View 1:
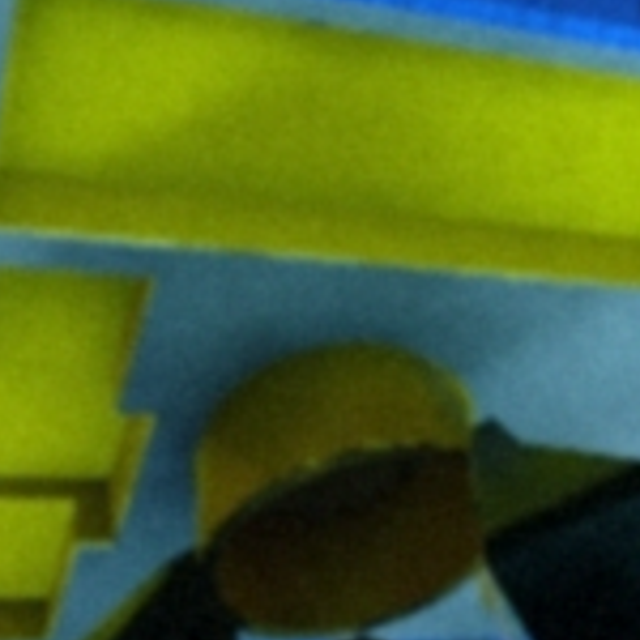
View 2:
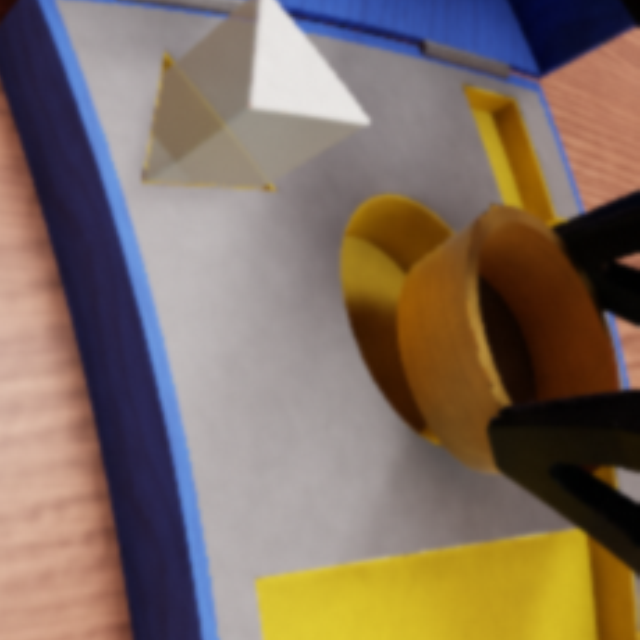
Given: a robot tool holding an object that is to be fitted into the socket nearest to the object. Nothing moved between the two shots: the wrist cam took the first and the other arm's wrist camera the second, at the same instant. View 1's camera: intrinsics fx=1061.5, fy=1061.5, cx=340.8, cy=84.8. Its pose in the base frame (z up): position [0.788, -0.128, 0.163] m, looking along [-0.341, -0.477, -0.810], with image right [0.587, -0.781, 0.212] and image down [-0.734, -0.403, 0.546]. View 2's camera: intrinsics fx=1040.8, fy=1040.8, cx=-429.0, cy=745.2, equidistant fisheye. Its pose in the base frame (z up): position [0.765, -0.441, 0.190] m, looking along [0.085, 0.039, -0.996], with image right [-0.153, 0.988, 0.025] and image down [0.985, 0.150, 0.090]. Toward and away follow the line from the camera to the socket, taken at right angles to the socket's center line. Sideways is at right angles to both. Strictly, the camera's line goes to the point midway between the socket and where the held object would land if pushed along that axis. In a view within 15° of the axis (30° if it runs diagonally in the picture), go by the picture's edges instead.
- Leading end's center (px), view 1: (327, 428)
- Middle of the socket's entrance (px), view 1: (338, 453)
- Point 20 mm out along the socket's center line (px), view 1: (360, 539)
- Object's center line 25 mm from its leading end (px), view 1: (357, 544)
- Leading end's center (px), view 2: (468, 363)
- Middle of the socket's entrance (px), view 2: (431, 318)
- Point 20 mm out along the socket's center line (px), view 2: (493, 297)
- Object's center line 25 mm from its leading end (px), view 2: (546, 339)
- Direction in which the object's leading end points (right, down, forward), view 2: [0.00, -0.08, 1.00]
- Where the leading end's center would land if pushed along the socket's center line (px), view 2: (459, 365)
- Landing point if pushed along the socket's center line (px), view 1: (324, 416)

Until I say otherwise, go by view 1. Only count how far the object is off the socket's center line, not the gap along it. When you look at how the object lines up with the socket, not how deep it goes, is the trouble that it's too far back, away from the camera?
No

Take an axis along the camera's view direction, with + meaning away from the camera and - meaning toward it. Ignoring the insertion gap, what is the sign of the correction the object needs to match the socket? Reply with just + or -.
+

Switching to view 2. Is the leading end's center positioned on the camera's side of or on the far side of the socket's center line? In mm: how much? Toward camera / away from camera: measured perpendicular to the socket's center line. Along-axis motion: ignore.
Far side, 4.4 mm
